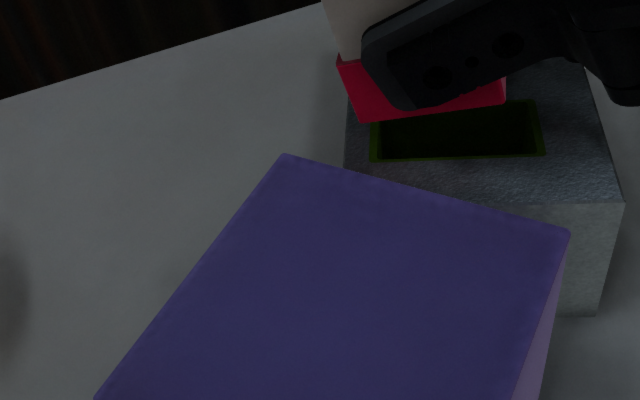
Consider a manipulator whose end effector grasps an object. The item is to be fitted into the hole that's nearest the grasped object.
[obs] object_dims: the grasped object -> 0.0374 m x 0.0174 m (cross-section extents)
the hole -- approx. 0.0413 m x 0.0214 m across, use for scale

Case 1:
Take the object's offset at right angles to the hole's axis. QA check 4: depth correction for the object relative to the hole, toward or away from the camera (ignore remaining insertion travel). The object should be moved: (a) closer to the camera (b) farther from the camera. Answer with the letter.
b
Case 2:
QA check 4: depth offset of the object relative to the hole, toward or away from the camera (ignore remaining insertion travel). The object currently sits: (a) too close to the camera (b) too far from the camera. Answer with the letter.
a
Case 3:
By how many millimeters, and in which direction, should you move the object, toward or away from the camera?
1.0 mm away from the camera
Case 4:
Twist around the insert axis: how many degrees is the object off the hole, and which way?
7°, clockwise
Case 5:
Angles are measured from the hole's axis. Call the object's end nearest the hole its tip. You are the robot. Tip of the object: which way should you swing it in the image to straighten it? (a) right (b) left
b
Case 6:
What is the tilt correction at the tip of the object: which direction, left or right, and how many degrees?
Left, 13°
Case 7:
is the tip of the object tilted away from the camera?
yes
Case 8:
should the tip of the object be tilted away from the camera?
no
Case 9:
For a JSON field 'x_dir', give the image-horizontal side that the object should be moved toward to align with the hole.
right
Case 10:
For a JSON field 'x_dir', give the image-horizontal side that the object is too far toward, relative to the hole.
left
